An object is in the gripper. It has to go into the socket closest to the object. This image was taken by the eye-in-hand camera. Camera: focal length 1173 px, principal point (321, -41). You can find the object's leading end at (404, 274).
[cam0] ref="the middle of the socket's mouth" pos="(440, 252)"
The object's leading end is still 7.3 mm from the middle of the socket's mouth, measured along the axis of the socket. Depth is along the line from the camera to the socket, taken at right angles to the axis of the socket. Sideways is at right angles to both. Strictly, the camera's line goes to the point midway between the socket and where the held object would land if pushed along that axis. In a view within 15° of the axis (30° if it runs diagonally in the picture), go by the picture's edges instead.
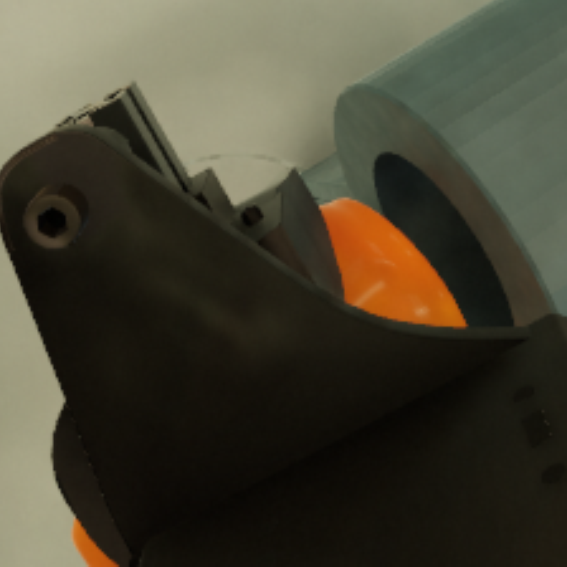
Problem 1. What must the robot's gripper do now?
Swing the object's tail end 7 degrees up in the image and 2 degrees farther from the camera, pivoting on its leading end. Move the object 1.9 mm farther from the camera. Then slide it straight in.
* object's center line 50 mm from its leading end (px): (135, 515)
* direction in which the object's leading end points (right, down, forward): [0.74, -0.52, 0.42]
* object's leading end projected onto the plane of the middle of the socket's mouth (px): (442, 248)
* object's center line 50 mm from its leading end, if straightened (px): (109, 475)
